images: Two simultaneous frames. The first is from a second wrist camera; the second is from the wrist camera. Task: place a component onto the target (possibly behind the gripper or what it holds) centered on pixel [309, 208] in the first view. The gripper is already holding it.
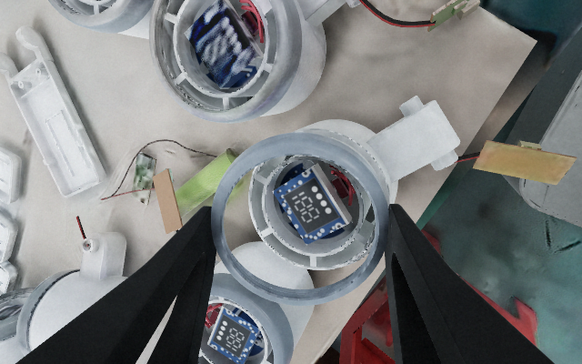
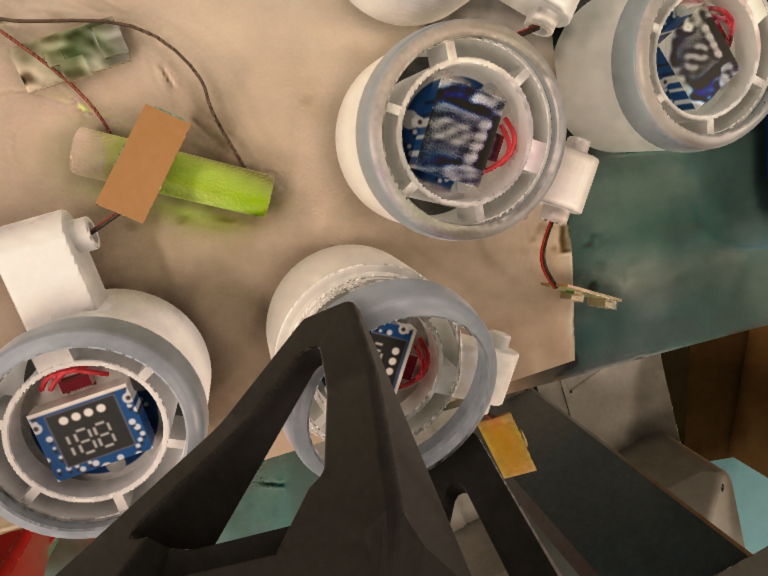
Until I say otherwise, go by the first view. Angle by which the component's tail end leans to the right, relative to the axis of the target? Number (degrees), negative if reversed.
16
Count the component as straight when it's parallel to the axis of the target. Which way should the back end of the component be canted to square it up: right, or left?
It should be canted left.
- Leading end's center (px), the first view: (299, 217)
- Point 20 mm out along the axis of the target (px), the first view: (291, 227)
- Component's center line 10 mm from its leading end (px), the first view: (298, 229)
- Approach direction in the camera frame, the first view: [0.34, -0.24, 0.91]
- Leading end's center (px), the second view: (386, 379)
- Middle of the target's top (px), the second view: (378, 367)
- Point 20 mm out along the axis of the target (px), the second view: (396, 392)
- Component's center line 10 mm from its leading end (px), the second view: (401, 400)
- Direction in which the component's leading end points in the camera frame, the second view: [-0.38, -0.42, 0.82]
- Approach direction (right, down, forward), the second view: [-0.24, -0.20, 0.95]
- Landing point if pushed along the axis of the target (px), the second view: (376, 366)
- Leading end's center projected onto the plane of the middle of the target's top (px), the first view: (308, 208)
